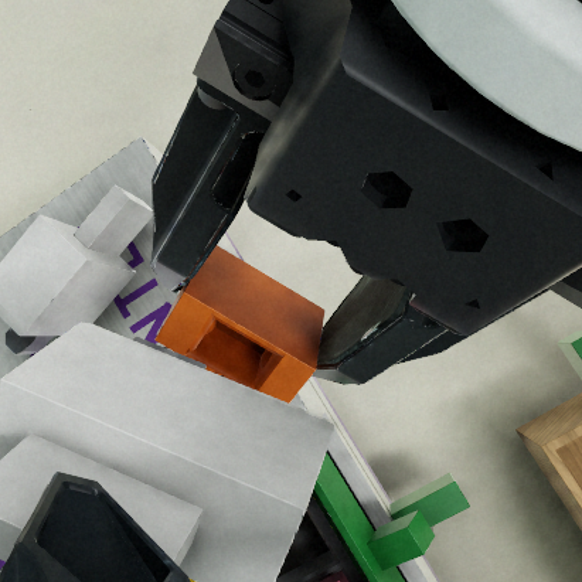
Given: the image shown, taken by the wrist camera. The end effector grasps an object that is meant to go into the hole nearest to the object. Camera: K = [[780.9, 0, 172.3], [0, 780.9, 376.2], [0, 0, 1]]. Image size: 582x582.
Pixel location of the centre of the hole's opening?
[233, 354]

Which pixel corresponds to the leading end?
[170, 363]

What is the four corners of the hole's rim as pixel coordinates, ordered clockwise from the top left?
[212, 317], [279, 355], [254, 389], [189, 352]

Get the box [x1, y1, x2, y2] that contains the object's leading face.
[135, 335, 206, 391]

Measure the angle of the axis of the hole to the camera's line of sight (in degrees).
32

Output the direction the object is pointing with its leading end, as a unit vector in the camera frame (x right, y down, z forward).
[0.33, -0.37, 0.87]

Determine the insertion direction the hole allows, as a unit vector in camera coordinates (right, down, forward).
[0.23, -0.53, 0.81]

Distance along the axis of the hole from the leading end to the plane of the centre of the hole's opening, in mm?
22 mm

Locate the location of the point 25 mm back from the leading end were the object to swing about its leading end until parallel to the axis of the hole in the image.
[133, 446]

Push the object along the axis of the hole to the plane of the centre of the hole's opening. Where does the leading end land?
[195, 306]

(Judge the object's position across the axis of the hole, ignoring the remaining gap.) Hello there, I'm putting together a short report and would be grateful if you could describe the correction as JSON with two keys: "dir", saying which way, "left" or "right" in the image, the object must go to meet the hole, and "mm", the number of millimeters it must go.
{"dir": "right", "mm": 11}

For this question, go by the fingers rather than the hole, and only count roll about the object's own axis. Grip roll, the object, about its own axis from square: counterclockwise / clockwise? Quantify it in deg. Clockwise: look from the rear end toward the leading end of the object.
13 degrees counterclockwise

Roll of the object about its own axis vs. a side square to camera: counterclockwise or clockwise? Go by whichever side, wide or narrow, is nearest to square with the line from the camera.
counterclockwise

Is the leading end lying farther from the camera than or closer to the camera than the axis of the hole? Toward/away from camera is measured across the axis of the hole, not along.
closer

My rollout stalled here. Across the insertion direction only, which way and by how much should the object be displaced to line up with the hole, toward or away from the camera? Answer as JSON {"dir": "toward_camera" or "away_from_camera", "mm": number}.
{"dir": "away_from_camera", "mm": 8}

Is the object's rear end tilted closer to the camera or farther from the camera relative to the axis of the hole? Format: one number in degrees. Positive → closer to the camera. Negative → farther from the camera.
8

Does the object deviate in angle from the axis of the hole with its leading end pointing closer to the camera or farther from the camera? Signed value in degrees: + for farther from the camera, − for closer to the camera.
8

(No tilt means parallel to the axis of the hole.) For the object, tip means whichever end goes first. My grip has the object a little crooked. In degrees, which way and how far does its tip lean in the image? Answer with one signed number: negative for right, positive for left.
-9°

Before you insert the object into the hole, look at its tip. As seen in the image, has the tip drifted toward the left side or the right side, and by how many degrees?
The right side, 9 degrees

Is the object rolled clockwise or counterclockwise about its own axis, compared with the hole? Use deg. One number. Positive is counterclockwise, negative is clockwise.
14
